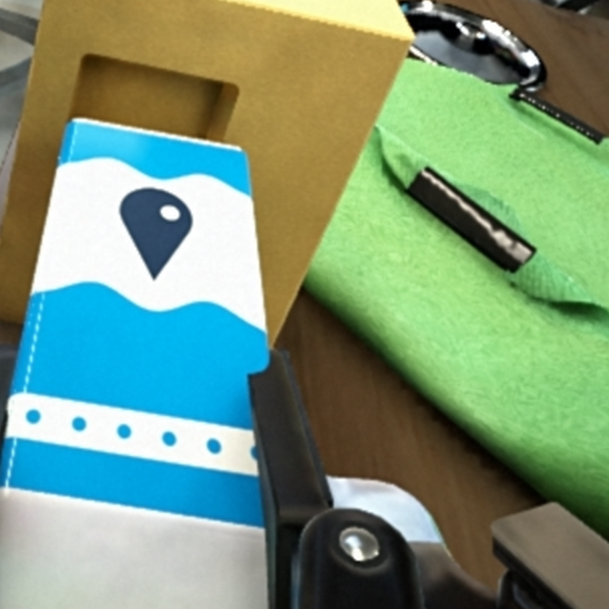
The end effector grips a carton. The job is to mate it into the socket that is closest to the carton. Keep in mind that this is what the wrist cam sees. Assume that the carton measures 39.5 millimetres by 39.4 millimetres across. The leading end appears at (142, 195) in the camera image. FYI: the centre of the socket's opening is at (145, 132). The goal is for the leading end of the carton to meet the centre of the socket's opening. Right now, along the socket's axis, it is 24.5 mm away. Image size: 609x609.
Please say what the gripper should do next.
Twist the carton 3° clockwise, as seen from its rear end. Move the carton 1.6 mm to the far side. Then push it straight in.

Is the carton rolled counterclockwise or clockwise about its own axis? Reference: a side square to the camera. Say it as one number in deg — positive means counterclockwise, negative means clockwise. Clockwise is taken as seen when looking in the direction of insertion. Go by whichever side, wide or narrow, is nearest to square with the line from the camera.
-7

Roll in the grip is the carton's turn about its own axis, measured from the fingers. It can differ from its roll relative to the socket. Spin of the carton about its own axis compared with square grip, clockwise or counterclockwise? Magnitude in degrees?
clockwise, 10°

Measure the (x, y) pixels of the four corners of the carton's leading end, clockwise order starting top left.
(70, 113), (246, 143), (207, 268), (48, 242)

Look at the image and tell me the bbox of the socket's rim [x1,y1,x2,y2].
[55, 51, 242, 204]

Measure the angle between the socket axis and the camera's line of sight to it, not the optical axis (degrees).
39°

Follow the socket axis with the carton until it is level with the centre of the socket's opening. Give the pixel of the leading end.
(147, 127)

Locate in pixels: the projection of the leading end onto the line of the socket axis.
(140, 200)

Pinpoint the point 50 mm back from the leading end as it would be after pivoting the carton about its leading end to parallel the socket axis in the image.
(129, 408)
